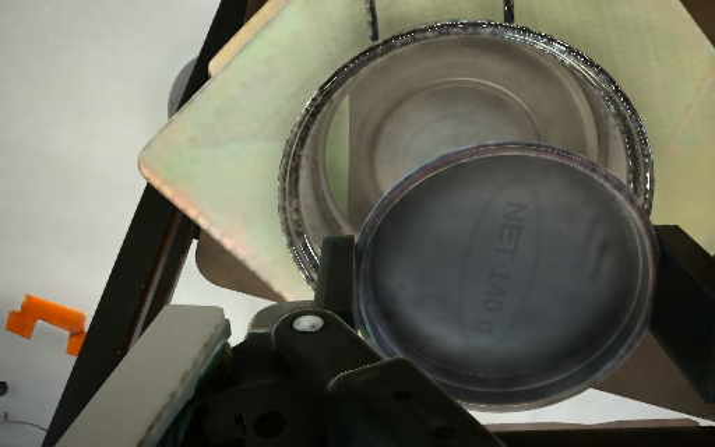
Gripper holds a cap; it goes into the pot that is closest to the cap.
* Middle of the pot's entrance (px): (461, 207)
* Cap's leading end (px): (498, 270)
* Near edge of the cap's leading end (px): (479, 149)
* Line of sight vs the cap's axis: 29°
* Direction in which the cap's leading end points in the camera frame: [0.07, -0.42, 0.91]
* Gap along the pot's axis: 33.9 mm
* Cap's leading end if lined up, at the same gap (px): (470, 276)
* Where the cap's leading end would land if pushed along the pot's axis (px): (484, 202)
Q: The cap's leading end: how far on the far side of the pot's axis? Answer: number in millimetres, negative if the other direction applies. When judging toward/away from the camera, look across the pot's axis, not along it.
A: -0.4
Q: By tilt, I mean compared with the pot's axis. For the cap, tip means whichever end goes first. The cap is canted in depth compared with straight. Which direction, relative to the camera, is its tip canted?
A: Away from the camera
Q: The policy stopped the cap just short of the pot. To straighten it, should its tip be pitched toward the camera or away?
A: Its tip should be pitched toward the camera.
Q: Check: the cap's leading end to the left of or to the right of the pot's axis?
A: Right
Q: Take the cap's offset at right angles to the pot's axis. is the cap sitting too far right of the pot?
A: yes
